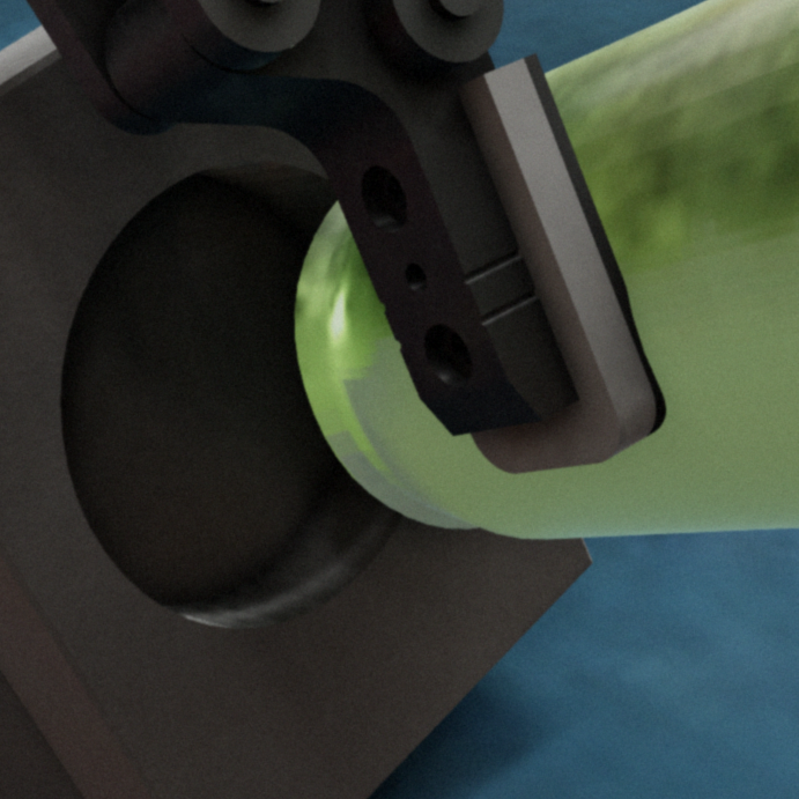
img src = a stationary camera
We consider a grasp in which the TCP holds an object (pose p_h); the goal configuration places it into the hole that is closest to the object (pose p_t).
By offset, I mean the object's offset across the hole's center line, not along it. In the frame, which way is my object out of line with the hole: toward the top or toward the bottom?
top
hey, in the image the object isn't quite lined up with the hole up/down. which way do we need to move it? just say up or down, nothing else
down
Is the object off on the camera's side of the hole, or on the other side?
the other side
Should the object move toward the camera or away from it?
toward
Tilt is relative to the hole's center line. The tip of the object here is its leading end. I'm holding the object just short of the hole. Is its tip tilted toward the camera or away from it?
Away from the camera.
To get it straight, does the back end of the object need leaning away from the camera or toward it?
Away from the camera
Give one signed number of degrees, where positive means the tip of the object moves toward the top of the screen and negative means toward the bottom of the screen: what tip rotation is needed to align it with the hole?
8
